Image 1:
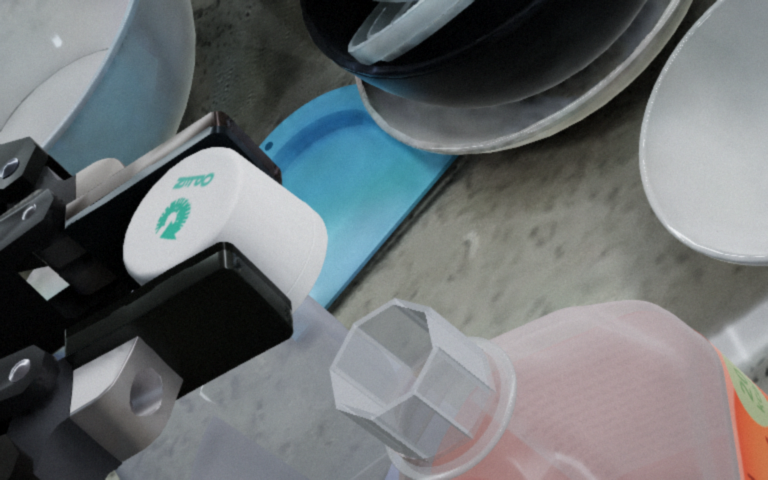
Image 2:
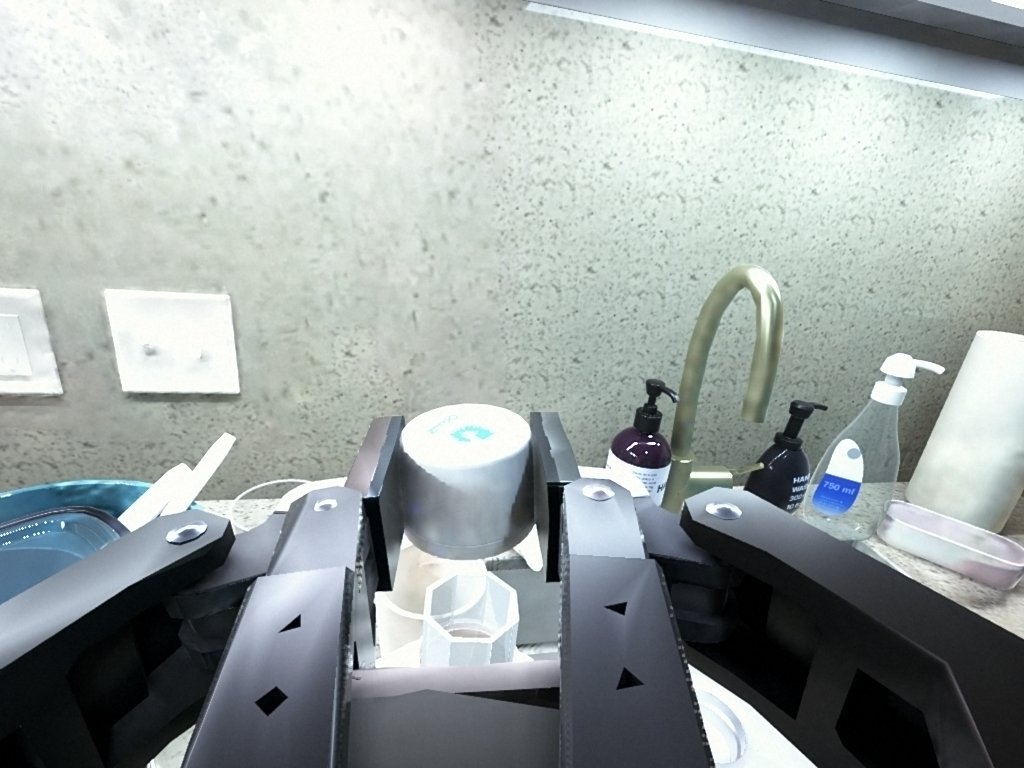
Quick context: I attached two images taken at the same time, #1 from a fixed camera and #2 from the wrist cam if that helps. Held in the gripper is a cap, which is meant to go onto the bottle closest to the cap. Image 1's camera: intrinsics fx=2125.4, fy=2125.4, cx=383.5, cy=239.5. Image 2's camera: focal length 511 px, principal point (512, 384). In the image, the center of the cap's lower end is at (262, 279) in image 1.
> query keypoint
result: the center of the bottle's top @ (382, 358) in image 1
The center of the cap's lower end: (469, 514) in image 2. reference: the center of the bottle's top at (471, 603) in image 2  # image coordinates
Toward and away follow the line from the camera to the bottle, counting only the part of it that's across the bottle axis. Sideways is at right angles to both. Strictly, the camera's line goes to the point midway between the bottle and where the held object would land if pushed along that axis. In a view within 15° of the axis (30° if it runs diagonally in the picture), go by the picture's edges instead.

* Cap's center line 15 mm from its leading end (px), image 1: (209, 235)
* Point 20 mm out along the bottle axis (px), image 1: (320, 310)
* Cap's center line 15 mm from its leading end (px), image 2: (467, 461)
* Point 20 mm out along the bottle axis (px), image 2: (477, 544)
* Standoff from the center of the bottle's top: 32 mm
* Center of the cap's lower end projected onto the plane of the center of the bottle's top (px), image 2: (461, 615)
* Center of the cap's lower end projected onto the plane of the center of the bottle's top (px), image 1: (364, 357)

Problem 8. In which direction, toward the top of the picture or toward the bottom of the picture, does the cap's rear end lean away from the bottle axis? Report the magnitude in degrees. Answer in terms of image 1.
2.2° up

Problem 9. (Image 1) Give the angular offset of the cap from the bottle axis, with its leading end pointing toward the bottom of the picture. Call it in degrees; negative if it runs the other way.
2.2

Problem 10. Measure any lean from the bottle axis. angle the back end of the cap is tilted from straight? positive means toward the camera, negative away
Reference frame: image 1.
-6.2°

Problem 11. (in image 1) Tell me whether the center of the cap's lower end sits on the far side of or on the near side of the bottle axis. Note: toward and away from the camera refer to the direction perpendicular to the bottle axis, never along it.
Far side

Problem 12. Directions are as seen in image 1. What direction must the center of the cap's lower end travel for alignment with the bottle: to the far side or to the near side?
Near side

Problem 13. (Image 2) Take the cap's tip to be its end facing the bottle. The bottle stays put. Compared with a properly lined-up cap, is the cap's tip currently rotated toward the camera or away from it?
The tip is rotated 1.6° away from the camera.

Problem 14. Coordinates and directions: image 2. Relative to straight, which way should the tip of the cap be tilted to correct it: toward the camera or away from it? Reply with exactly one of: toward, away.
toward

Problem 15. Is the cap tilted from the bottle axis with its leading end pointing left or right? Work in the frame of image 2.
Right

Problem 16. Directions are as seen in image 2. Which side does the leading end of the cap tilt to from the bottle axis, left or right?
Right
